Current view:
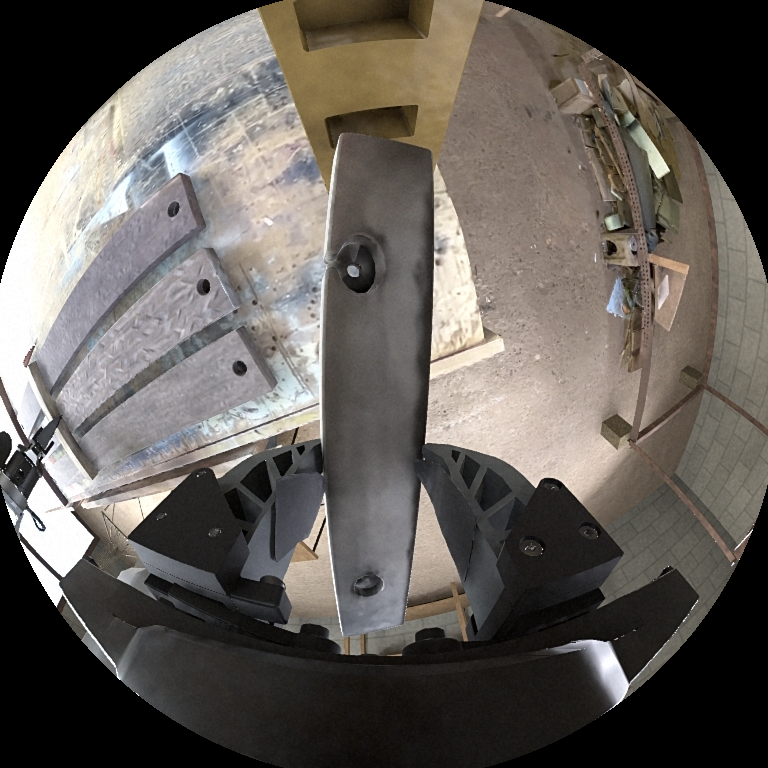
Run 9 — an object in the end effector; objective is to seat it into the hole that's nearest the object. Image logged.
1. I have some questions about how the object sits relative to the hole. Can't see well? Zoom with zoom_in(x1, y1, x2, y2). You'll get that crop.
zoom_in(240, 40, 670, 470)
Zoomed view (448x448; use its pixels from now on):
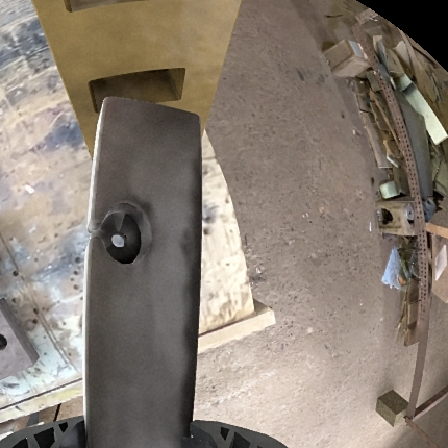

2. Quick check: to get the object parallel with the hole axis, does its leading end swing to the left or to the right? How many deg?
14° left

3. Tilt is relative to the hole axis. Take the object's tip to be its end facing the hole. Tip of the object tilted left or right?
Right

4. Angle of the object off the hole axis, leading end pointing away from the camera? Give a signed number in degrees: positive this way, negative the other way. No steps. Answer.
-1

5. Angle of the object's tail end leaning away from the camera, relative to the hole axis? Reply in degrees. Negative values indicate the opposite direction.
1

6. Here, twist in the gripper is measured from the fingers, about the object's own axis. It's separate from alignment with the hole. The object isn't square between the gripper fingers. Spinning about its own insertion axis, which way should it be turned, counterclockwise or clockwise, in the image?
counterclockwise

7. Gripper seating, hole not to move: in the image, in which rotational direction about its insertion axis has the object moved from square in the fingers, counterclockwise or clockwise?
Clockwise

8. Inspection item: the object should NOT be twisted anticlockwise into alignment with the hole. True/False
False

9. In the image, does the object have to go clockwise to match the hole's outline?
No.

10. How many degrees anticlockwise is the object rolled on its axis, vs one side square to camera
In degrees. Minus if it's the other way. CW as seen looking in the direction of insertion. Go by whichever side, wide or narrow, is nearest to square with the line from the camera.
-14

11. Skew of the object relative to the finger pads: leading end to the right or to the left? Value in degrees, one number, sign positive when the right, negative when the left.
0
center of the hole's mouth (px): (137, 89)
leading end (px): (146, 114)
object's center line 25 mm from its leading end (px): (144, 159)
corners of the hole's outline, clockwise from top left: (86, 81), (186, 67), (181, 100), (95, 113)
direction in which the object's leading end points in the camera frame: [0.02, -0.98, -0.18]
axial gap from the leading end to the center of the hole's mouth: 19.1 mm
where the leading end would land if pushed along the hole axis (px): (138, 88)
